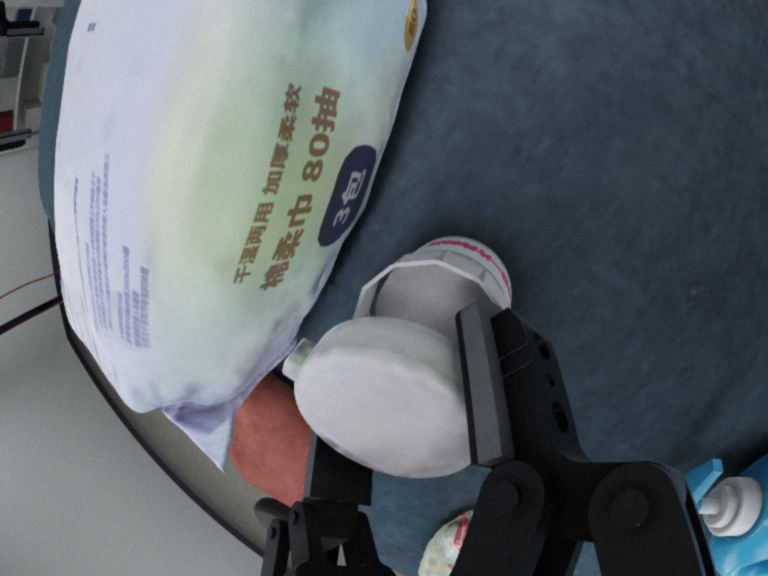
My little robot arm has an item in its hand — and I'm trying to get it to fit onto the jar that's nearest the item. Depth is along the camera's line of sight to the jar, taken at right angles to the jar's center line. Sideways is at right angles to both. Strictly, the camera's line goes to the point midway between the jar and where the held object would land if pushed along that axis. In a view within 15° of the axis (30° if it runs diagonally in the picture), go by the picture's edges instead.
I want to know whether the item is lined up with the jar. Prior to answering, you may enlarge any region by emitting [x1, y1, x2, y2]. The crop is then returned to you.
[270, 190, 640, 560]
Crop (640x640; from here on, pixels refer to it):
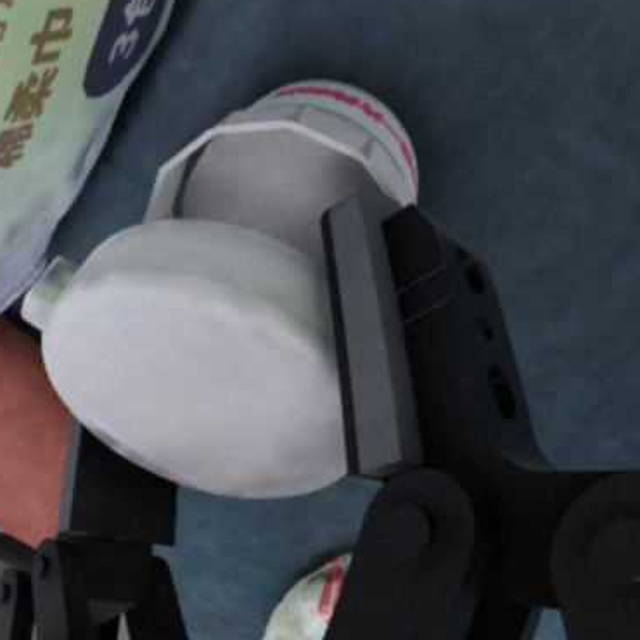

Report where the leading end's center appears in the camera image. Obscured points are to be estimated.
(221, 348)

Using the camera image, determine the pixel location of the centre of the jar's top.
(272, 260)

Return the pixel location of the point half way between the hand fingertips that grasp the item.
(234, 323)

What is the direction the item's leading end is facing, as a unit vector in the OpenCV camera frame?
[0.32, -0.50, 0.80]

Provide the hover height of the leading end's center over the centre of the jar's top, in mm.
15.1 mm

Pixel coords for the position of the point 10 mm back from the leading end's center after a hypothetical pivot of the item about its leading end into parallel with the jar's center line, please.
(198, 385)

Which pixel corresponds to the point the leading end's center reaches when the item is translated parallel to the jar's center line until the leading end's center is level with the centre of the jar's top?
(249, 300)

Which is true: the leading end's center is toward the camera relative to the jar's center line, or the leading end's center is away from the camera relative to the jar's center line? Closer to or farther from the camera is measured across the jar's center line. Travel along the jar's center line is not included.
Away

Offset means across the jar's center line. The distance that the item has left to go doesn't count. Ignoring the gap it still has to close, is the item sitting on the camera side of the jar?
No

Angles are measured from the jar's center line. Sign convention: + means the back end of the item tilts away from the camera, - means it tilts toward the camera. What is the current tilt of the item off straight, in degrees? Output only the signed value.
+8

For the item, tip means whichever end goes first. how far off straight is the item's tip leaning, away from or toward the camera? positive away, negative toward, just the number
-8°

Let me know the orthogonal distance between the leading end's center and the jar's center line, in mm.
10.3 mm
